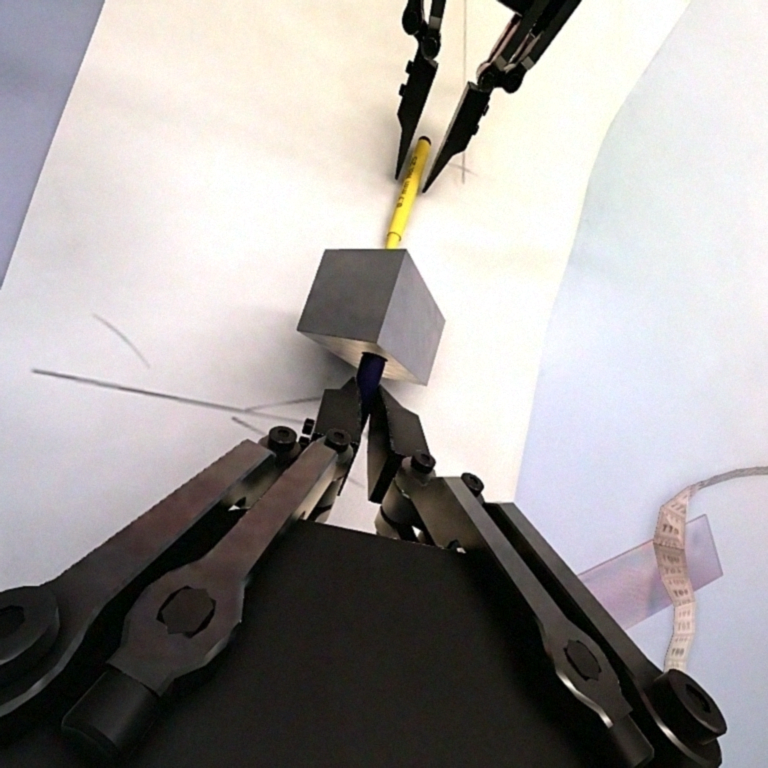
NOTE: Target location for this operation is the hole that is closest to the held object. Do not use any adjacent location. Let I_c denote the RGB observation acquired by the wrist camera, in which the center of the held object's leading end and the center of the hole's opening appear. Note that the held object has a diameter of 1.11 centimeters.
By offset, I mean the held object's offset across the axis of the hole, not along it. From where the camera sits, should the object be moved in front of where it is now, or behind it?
behind
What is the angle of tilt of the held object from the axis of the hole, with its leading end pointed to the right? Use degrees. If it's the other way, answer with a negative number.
-1
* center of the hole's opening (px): (374, 356)
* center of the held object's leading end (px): (374, 358)
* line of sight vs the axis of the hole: 78 deg
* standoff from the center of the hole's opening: 2.4 mm
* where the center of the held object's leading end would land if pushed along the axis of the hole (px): (375, 353)
